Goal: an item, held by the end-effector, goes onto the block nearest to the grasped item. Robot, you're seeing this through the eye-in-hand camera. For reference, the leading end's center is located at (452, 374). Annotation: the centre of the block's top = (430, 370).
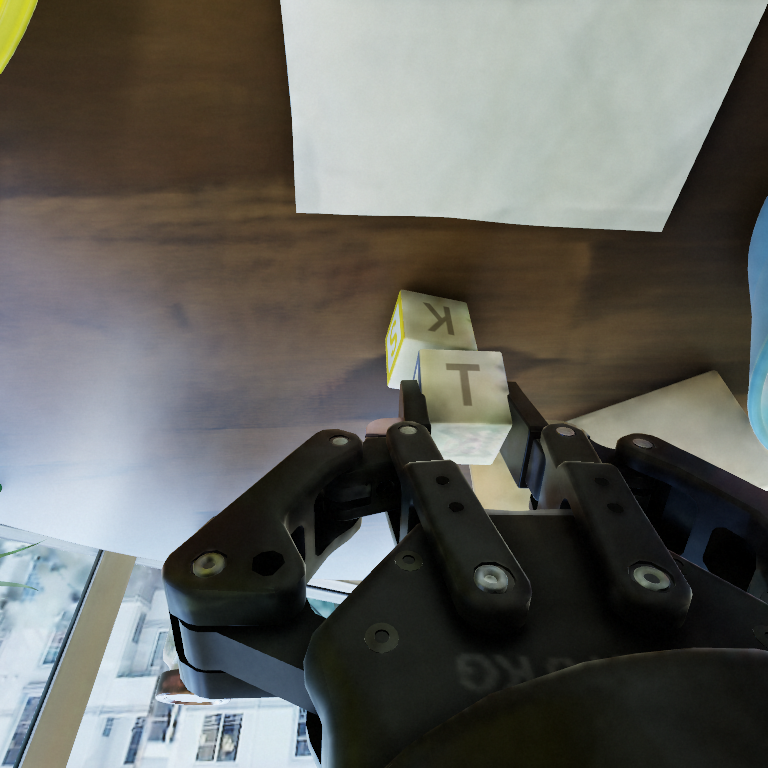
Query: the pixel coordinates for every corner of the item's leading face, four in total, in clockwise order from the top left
(418, 347), (502, 350), (481, 397), (408, 395)

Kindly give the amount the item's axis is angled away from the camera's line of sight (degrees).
54

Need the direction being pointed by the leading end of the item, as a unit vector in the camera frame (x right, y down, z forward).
[-0.01, -0.81, 0.58]

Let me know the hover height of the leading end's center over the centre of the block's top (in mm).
5.2

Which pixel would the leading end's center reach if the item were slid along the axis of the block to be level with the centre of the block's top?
(451, 364)

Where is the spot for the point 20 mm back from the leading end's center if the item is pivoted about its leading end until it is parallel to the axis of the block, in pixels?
(458, 415)

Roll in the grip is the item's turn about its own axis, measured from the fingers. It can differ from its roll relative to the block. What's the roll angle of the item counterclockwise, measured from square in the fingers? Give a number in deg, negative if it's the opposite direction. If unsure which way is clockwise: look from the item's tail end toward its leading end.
-1

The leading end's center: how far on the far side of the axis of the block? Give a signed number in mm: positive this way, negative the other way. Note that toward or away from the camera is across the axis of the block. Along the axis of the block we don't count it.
-2.0

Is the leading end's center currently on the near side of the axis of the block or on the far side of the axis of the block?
Near side

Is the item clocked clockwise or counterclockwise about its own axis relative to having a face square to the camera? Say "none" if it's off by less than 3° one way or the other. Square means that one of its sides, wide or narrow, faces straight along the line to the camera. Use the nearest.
Clockwise

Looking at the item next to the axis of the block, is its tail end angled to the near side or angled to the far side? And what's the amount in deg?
6° to the far side

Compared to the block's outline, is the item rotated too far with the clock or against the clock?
against

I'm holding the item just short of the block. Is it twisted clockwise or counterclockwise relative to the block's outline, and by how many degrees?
Counterclockwise, 9 degrees.

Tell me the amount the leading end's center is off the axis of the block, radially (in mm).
8.3

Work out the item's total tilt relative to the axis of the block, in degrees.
6
